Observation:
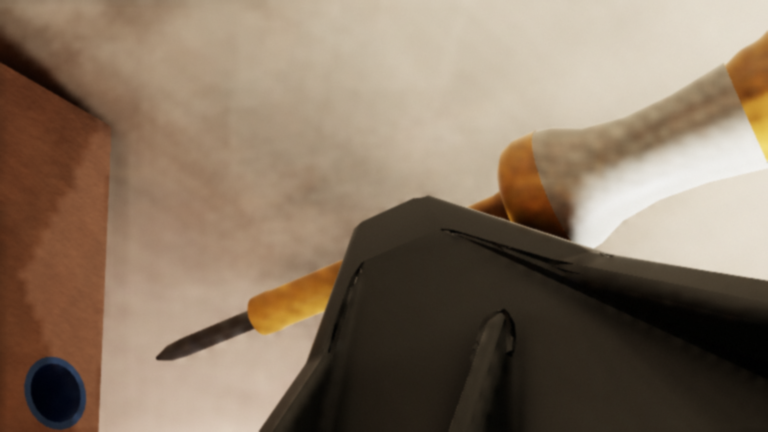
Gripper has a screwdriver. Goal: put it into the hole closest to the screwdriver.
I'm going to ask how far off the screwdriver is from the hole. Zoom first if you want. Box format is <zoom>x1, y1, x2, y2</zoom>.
<zoom>0, 62, 370, 432</zoom>
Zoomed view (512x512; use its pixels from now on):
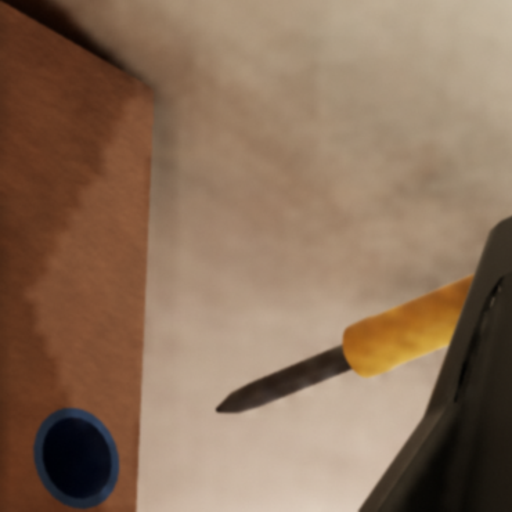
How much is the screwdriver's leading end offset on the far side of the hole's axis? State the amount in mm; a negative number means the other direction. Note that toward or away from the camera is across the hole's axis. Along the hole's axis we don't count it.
+12
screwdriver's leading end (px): (217, 410)
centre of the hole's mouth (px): (77, 457)
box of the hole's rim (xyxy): [42, 417, 111, 499]
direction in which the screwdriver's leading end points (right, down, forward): [-0.83, 0.37, 0.41]
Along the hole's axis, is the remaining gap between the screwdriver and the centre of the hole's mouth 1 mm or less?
no
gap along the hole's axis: 10 mm
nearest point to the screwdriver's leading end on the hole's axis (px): (139, 431)
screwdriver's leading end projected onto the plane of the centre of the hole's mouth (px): (158, 434)
